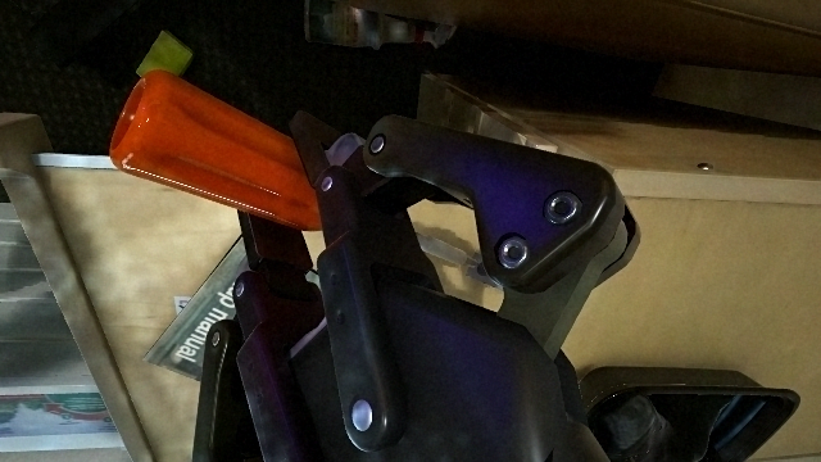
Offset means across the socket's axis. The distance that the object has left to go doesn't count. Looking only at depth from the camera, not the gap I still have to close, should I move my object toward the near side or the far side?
Toward the far side.

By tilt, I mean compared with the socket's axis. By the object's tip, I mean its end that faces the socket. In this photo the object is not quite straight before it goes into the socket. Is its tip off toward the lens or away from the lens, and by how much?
Toward the lens, 7.9°

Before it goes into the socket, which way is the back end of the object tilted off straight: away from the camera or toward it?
The back end is tilted 7.9° away from the camera.

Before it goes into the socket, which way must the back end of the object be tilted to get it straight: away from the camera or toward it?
The back end must be tilted 7.9° toward the camera.
